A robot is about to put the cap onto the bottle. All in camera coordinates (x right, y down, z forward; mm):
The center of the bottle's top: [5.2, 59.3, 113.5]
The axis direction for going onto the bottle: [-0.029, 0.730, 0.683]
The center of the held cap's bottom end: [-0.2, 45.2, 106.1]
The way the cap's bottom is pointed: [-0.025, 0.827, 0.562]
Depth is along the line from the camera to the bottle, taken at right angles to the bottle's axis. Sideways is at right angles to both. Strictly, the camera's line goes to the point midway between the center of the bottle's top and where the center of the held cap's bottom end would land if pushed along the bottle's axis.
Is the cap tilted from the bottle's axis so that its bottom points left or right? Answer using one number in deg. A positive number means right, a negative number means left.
1

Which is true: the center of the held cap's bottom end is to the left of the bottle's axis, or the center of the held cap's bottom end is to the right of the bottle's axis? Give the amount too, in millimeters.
6.4 mm left

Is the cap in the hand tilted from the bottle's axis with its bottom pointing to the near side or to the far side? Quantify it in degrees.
9° to the near side

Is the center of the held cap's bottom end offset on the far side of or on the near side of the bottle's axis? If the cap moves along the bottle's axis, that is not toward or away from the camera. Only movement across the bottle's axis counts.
far side
